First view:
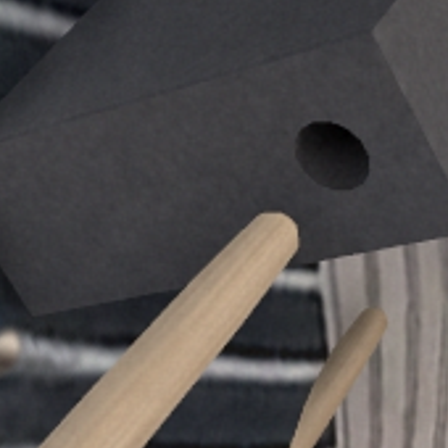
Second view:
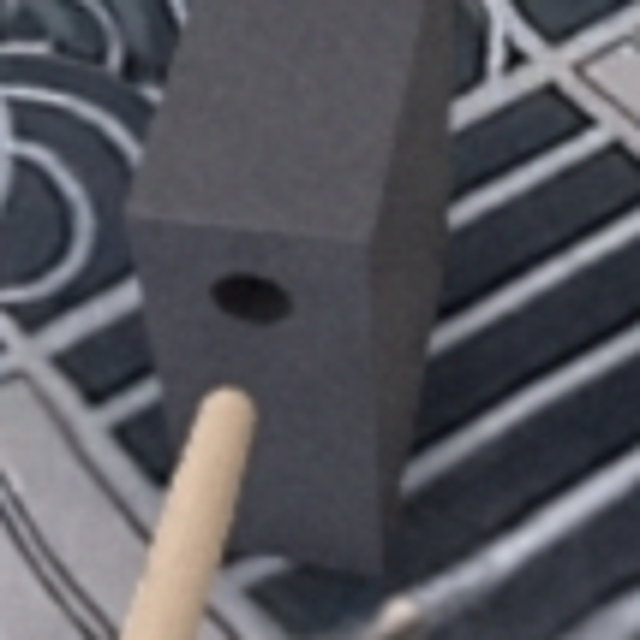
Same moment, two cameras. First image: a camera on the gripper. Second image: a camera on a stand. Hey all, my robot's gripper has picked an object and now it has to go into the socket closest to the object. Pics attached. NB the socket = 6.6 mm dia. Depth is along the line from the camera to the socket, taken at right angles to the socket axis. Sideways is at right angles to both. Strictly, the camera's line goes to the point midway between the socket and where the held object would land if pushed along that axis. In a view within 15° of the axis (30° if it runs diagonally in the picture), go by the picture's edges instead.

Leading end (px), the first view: (281, 227)
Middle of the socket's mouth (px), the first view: (331, 156)
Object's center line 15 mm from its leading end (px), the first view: (182, 341)
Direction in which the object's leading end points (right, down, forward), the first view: [0.52, -0.56, 0.64]
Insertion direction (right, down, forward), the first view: [0.48, -0.59, 0.65]
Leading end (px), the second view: (232, 399)
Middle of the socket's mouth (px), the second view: (251, 299)
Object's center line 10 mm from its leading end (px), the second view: (197, 512)
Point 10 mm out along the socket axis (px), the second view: (224, 404)
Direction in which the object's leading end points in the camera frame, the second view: [0.32, -0.78, 0.53]
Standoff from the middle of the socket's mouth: 9 mm
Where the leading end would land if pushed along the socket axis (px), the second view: (258, 302)
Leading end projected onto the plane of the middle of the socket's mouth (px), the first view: (331, 162)
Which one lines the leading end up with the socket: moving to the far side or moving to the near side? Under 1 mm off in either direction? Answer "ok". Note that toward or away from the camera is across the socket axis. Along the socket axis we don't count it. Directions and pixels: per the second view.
ok
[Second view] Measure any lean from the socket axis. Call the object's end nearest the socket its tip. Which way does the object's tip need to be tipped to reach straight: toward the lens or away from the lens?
Away from the lens, by 1.9°.
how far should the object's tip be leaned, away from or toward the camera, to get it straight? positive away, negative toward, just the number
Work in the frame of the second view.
+1.9°
